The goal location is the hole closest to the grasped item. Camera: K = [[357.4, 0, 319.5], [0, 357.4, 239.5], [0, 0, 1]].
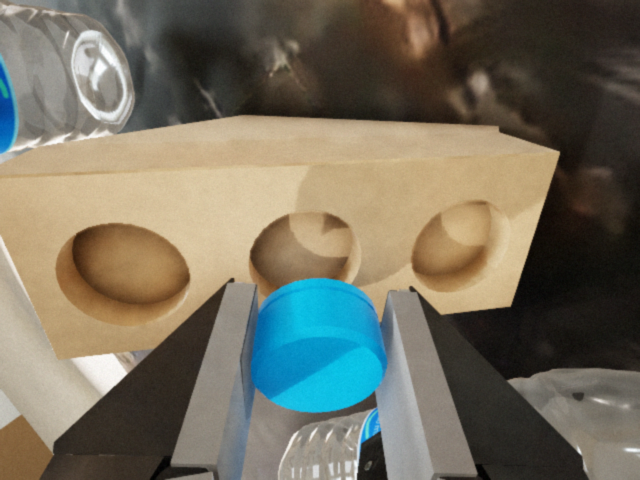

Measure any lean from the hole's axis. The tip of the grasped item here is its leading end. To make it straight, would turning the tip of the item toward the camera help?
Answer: No

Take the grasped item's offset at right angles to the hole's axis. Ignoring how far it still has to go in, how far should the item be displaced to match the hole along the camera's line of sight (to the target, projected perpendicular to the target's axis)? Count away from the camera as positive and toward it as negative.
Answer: -8.9 mm

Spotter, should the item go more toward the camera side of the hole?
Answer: Yes

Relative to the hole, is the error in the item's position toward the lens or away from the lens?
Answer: Away from the lens

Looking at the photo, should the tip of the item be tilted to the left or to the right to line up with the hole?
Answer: To the left.

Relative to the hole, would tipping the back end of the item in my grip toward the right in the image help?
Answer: Yes

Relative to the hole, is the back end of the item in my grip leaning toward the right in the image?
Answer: No
